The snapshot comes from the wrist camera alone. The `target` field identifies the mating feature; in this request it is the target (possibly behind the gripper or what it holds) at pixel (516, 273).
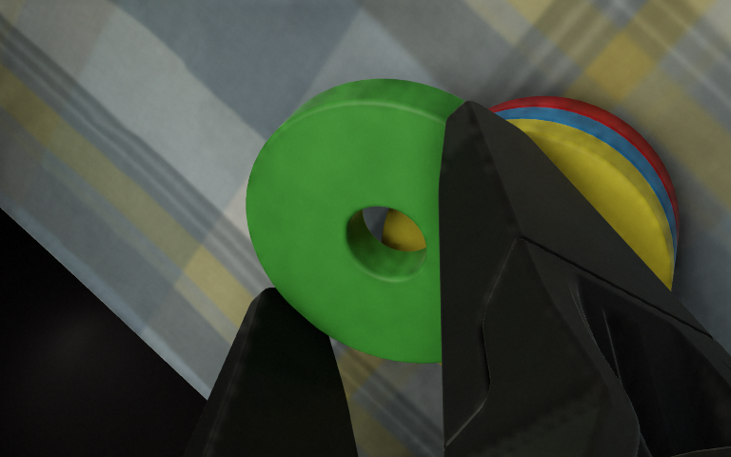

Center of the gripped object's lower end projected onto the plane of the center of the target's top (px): (411, 206)
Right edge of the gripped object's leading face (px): (550, 234)
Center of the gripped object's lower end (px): (401, 216)
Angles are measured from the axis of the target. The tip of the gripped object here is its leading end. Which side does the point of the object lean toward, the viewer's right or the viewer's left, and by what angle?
The viewer's left, 2°
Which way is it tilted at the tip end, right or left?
left
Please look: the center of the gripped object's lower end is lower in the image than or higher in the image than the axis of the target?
Higher
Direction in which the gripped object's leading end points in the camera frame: [0.34, -0.52, 0.79]
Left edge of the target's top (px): (378, 251)
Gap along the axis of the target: 5 mm
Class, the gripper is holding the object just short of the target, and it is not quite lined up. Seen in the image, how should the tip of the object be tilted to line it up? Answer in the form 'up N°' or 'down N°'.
down 11°
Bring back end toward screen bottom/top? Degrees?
Toward screen top, 11°
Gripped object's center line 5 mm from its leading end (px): (391, 233)
